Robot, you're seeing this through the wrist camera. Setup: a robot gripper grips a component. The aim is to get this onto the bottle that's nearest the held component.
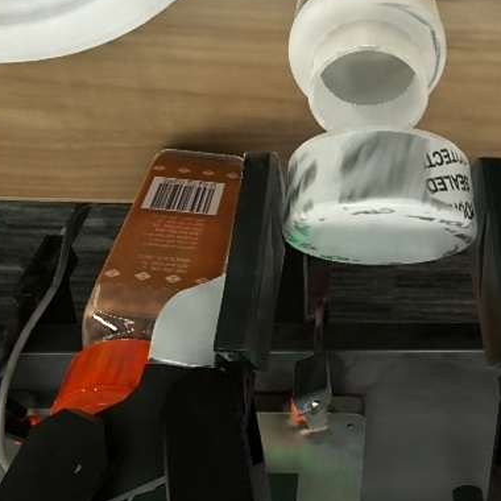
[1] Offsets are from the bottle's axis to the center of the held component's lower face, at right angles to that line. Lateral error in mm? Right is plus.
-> 1.9 mm
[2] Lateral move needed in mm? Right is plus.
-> -1.9 mm
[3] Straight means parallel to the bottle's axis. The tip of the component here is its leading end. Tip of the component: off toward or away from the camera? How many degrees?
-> Toward, 24°
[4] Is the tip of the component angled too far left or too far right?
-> Too far right
